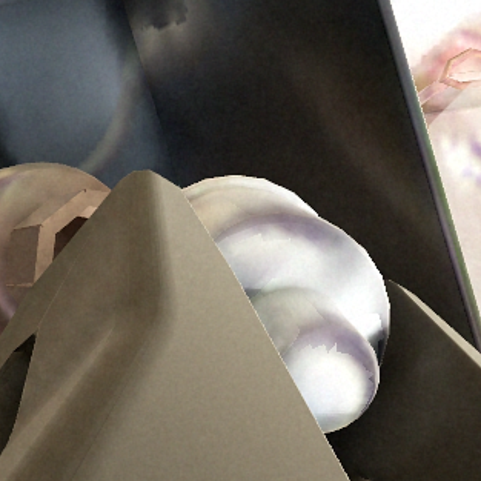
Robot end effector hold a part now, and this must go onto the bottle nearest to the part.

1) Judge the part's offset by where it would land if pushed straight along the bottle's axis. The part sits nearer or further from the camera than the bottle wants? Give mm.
Further, 3.5 mm.

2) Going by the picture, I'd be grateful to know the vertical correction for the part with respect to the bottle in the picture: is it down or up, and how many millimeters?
Up, 2.6 mm

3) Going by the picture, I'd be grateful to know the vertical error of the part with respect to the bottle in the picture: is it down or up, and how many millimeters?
Down, 2.6 mm

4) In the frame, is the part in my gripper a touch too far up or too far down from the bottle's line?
down

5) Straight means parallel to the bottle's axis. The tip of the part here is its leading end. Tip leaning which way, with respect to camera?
Away from the camera.

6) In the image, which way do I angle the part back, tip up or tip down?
Tip down

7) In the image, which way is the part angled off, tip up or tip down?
Tip up
